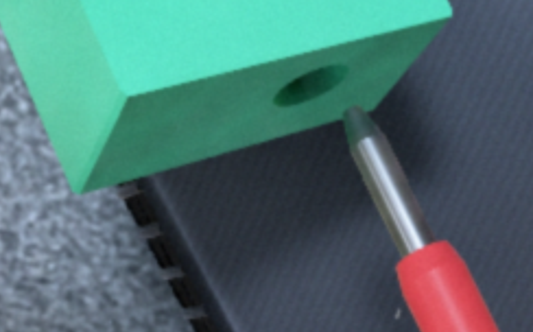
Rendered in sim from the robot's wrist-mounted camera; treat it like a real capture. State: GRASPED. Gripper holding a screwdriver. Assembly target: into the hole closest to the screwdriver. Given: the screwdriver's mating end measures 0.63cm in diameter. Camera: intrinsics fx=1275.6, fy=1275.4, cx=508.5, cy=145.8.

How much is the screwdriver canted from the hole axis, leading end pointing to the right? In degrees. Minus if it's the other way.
0.0
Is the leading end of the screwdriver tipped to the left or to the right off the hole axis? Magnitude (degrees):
0.0°
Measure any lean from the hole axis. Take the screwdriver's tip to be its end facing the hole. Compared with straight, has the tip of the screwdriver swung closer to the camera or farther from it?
farther
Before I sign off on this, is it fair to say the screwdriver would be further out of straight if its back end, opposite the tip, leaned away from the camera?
No
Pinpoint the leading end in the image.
(351, 110)
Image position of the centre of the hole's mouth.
(311, 85)
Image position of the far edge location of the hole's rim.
(317, 96)
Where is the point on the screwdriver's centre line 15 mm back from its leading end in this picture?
(415, 241)
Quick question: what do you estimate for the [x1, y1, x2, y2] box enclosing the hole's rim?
[272, 64, 349, 106]
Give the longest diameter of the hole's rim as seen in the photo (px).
83
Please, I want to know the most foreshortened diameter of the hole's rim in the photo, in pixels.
26
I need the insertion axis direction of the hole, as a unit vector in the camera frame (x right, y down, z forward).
[-0.45, -0.87, 0.21]
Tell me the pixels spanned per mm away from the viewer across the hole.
3.1
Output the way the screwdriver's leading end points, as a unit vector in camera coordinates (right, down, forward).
[-0.45, -0.85, 0.28]
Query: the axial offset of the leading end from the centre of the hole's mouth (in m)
0.0046
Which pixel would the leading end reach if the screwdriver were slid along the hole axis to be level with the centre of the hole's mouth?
(331, 70)
